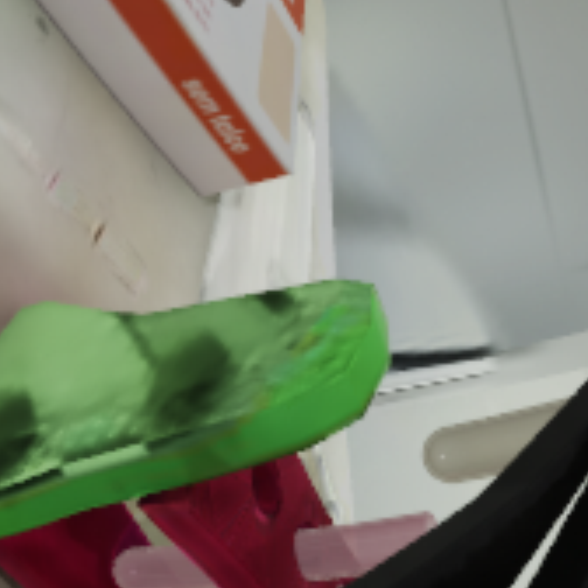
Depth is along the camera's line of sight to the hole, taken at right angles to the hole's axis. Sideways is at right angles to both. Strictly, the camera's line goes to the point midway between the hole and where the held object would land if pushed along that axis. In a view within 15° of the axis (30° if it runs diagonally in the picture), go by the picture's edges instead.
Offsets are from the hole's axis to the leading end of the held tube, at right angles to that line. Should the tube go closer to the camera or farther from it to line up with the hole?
Closer
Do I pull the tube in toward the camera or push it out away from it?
Pull it in toward the camera, 4.8 mm.
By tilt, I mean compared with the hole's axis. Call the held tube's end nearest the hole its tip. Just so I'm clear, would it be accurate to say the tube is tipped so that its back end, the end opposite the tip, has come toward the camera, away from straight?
Yes
